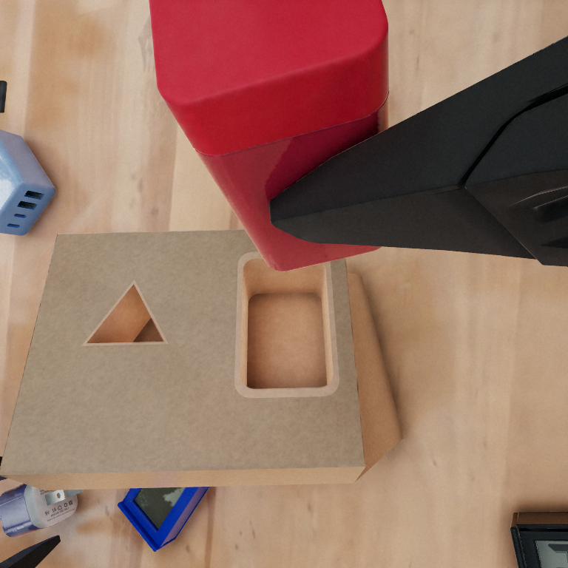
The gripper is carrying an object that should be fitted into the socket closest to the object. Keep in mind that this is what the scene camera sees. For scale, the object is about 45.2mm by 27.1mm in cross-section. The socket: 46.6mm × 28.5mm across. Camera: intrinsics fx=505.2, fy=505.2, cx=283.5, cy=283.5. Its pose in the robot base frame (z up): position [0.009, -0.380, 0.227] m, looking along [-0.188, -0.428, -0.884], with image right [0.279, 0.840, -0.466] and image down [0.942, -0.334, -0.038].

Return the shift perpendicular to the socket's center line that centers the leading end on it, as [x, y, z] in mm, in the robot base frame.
[4.6, -5.8, 5.6]
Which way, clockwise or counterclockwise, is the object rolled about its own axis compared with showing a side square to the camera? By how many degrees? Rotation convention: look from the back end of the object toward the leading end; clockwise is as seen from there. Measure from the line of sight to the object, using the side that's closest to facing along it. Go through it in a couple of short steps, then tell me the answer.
Across its leading end, its midline runs from [253, 187] to [369, 157]
Square to the camera, that would run from [253, 190] to [369, 155]
So it's rolled about 3° clockwise
Answer: 3 degrees clockwise
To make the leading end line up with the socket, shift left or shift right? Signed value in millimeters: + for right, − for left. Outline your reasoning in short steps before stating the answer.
Leading end at [310, 172], socket at [285, 318]
Gap along the axis ≈ 61.4 mm
Pushed straight in, it lands at [304, 299]
Its miss has a component of 18.5 px right
Scale that way ≈ 3.05 px/mm
Offset = 18.5 / 3.05 = 6.1 mm
Answer: -6.1
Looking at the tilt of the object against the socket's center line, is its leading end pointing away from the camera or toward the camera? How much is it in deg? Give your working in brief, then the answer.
Leading end at [310, 172]
30 mm back along its center line: [284, 80]
If it were straight, that would be at [316, 54]
The difference has a component of 20.5 px toward the camera
At about 3.82 px/mm, that's 20.5 / 3.82 = 5.4 mm
Its back end leans asin(5.4 / 30) = 10° that way, so its leading end points away from the camera
Answer: 10 degrees away
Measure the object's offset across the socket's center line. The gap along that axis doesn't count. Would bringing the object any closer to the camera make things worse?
No
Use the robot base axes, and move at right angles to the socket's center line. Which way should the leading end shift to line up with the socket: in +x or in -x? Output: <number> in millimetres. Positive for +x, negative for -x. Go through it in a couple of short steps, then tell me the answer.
Move right ≈ -6.1 mm, along [0.30, 0.84, -0.45]
Move away from the camera ≈ -7.0 mm, along [-0.90, 0.10, -0.41]
x: -6.1 × 0.3 + -7.0 × -0.9 = 4.5 mm
Answer: 4.5
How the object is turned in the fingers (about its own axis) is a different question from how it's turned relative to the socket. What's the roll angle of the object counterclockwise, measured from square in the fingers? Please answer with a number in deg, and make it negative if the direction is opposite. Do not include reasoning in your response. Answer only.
7
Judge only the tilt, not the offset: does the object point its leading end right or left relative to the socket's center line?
right
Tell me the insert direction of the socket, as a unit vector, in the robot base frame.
[0.30, -0.53, -0.79]
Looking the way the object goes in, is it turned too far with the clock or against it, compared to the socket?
Against it
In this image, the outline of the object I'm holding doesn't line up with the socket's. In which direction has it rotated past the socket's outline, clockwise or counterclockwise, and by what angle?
Counterclockwise, 7°.
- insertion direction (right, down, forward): [0.01, 0.49, 0.87]
